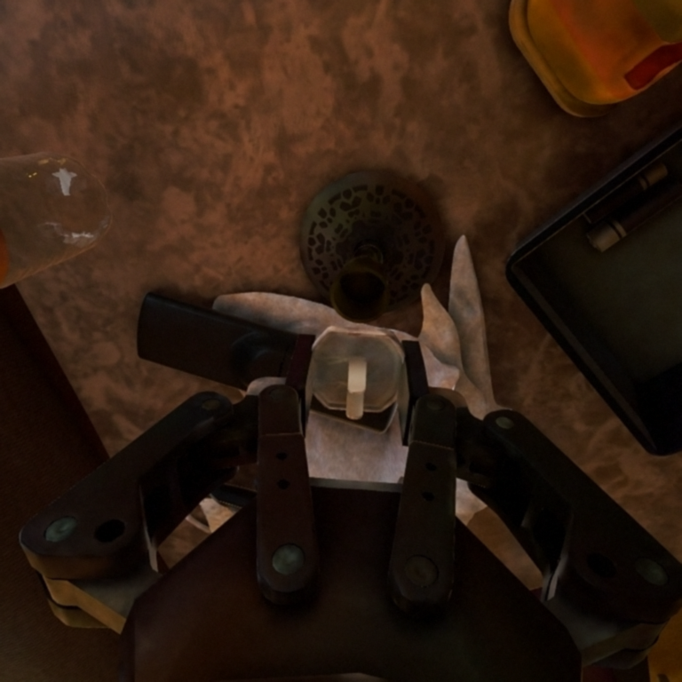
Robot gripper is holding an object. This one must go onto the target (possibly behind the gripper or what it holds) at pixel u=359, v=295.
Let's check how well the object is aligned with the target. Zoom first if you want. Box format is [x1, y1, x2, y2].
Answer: [250, 200, 500, 450]
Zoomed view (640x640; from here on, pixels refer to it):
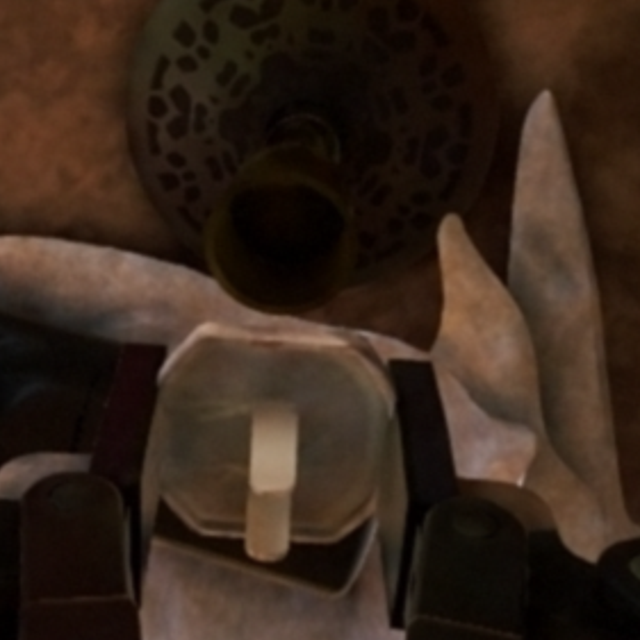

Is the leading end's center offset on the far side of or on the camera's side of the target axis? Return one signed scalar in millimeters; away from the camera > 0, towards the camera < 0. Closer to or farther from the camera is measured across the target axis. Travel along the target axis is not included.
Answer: 5.1

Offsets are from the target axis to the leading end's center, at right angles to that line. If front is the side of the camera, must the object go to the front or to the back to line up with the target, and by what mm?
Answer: To the front, 5.1 mm.

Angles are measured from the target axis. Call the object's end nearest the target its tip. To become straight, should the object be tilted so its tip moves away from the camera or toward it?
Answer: It should be tilted so its tip moves away from the camera.

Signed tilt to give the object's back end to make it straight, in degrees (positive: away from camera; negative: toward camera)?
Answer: -12°

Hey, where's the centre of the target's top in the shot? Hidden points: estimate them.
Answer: [280, 245]

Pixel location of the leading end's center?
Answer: [273, 431]

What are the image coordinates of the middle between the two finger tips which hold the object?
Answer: [273, 404]

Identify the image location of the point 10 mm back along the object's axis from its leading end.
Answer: [271, 479]

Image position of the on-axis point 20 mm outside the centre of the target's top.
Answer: [271, 287]

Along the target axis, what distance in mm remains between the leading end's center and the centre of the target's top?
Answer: 59.7 mm

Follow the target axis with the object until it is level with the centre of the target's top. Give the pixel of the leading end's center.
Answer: [300, 274]

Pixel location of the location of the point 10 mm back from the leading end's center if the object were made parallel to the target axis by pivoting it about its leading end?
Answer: [267, 467]
